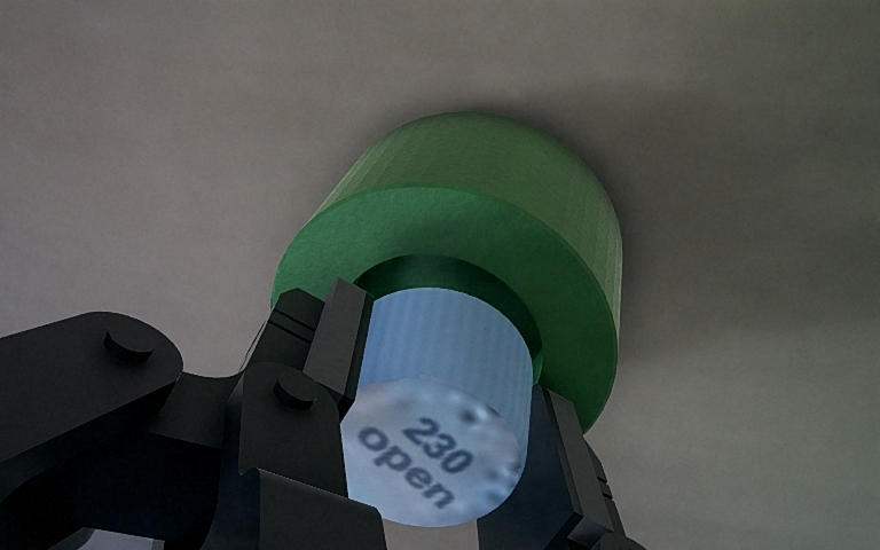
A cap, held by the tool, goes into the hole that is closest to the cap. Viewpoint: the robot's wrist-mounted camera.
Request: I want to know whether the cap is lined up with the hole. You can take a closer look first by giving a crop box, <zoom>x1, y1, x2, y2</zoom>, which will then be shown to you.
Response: <zoom>270, 160, 660, 550</zoom>
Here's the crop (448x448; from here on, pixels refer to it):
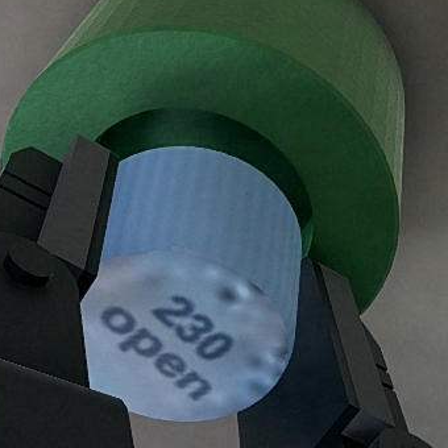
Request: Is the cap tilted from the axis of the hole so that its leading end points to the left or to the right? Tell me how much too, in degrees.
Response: Left, 7 deg
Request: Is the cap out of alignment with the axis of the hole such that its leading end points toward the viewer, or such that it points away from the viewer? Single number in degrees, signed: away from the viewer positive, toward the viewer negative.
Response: -1
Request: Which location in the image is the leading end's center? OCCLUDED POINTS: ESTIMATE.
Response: [189, 235]
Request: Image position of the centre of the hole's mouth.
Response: [191, 215]
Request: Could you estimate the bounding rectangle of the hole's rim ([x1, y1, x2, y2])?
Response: [75, 107, 313, 310]
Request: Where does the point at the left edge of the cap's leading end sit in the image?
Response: [82, 203]
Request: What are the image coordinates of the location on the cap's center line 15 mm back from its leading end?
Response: [177, 304]
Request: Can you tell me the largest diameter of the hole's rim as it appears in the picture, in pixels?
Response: 244 px
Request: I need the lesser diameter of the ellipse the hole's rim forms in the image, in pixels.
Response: 196 px
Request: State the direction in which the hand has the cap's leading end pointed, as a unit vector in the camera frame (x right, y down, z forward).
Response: [0.11, -0.54, 0.84]
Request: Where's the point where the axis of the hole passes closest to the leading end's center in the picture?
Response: [183, 235]
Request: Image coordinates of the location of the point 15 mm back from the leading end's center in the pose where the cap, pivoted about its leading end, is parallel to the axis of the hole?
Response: [166, 298]
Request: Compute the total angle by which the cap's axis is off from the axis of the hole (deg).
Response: 7 deg
